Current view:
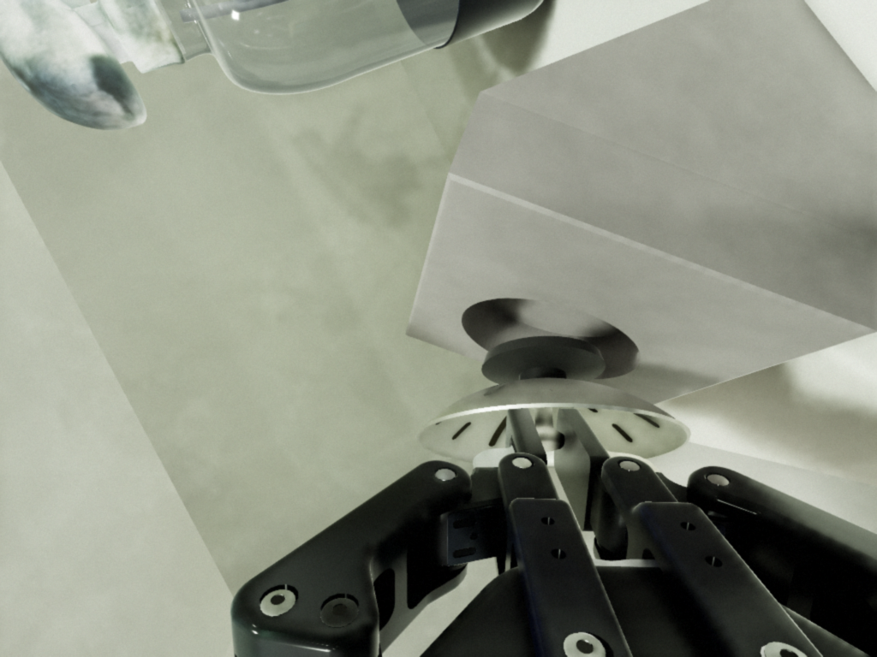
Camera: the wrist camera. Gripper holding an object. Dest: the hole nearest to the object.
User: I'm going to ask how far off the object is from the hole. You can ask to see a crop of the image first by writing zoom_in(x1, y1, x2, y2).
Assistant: zoom_in(430, 210, 760, 540)
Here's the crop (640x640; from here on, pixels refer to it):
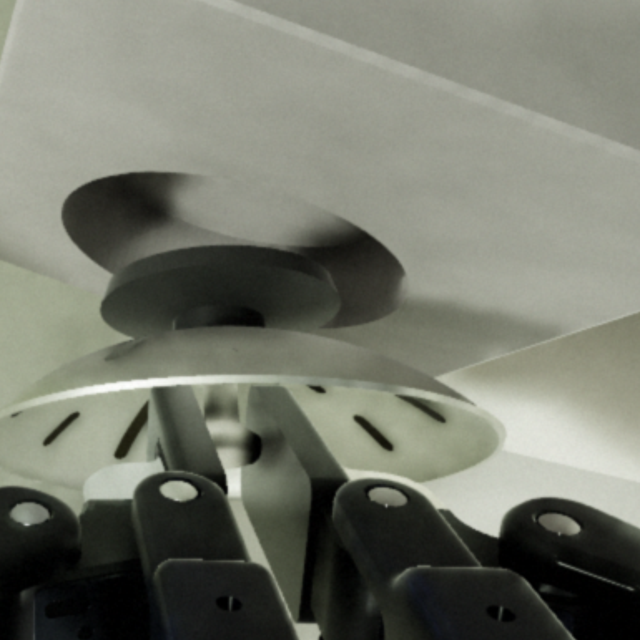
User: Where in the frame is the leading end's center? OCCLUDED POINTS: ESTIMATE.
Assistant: [216, 291]
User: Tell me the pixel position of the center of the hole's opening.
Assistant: [225, 259]
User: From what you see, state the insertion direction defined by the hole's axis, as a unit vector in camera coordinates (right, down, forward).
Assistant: [0.31, -0.88, 0.36]
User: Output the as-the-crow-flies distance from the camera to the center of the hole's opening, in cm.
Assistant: 18.0 cm
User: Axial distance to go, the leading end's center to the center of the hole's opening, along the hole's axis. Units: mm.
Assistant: 6.9 mm
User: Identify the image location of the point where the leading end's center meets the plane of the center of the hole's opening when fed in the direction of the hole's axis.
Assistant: [225, 257]
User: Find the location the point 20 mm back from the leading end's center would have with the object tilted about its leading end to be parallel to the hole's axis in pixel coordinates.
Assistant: [189, 395]
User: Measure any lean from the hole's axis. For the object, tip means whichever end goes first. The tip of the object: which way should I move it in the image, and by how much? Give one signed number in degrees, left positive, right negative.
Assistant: -16°
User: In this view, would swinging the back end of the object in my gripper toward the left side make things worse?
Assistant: No
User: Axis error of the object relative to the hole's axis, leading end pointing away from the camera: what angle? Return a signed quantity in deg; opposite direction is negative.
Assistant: +2
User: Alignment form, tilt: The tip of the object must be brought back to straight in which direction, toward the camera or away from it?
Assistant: The tip must be brought back 2° toward the camera.
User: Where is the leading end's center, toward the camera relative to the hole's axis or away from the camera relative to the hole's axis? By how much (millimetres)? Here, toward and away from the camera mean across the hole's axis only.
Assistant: 1.0 mm toward
